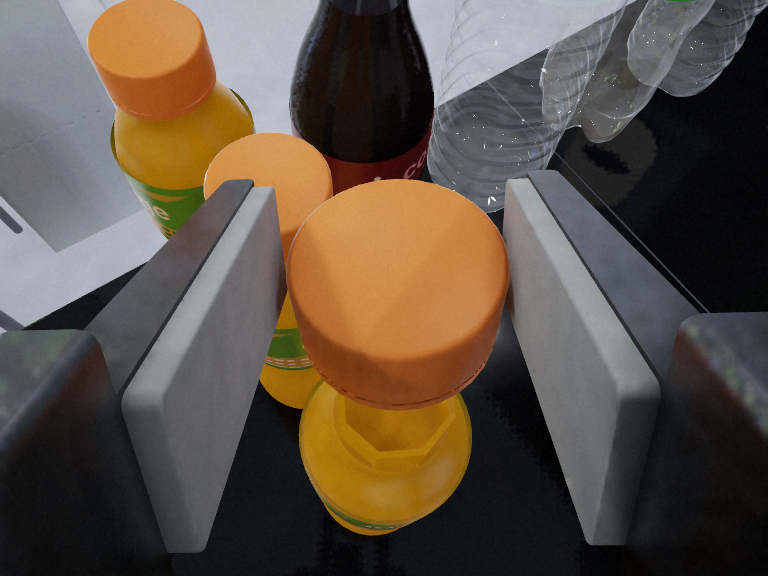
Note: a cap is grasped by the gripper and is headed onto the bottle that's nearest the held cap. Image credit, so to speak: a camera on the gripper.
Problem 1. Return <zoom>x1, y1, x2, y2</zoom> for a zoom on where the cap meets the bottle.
<zoom>130, 130, 480, 480</zoom>
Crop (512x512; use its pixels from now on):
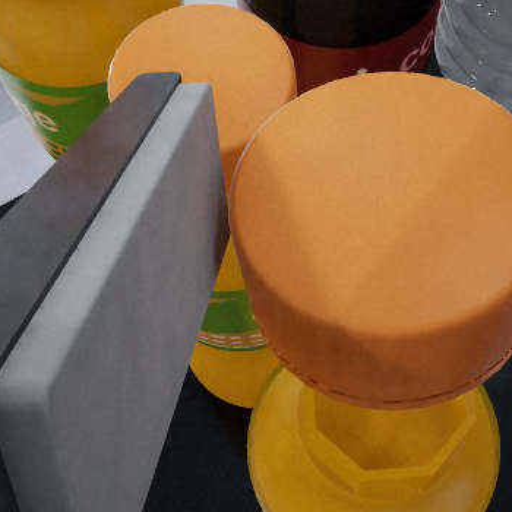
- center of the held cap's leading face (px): (392, 276)
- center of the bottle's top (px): (388, 392)
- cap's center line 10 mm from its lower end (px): (391, 229)
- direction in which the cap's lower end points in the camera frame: [0.03, 0.53, 0.85]
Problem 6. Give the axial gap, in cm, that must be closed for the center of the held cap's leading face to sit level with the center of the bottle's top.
Can't tell exactly when looking along the axis: roughly 2.70 to 4.10 cm. A side view would help.
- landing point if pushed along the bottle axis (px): (375, 361)
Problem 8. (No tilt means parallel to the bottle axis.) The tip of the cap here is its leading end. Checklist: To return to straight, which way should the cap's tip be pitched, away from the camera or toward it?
The tip should be pitched 7° away from the camera.
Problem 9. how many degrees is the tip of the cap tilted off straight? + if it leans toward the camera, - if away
+7°
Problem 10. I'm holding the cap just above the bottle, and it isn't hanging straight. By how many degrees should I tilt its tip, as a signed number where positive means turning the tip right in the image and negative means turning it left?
-6°
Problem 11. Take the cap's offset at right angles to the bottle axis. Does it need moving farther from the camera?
No.
